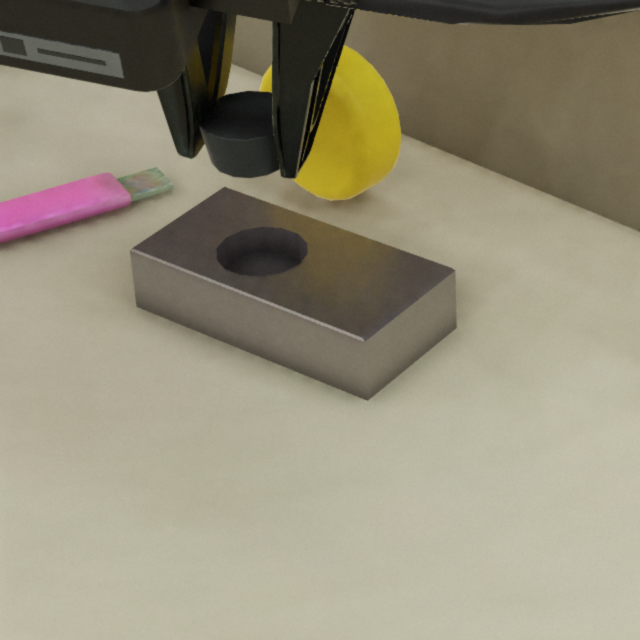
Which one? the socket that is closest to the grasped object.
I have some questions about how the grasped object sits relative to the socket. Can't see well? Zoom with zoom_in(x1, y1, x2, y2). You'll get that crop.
zoom_in(150, 60, 390, 300)
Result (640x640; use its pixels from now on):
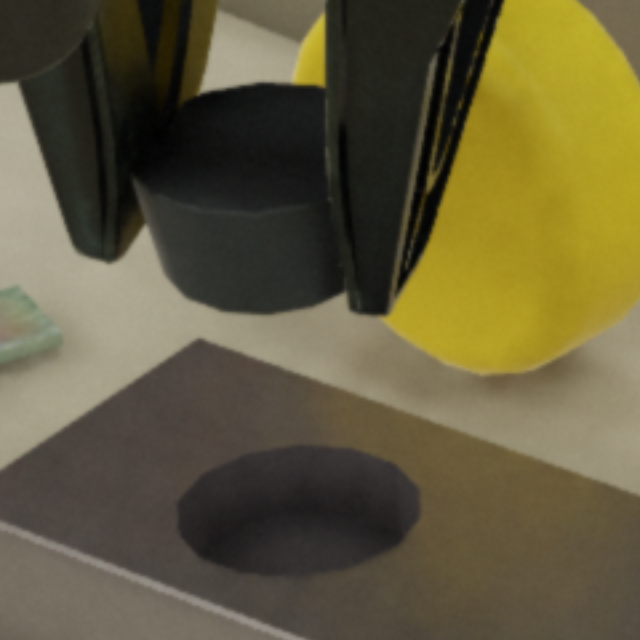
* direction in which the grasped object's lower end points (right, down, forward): [0.06, 0.82, 0.57]
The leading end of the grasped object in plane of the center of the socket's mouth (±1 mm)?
no
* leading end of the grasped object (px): (270, 265)
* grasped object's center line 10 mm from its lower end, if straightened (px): (262, 164)
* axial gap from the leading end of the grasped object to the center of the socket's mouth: 22.2 mm
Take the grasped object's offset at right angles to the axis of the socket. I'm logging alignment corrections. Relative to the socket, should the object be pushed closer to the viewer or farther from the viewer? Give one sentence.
It should be pushed closer to the viewer.
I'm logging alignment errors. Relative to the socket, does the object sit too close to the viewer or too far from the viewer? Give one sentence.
It sits too far from the viewer.
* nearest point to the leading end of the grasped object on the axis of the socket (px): (280, 291)
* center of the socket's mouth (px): (298, 509)
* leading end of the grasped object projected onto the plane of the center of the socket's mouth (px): (288, 482)
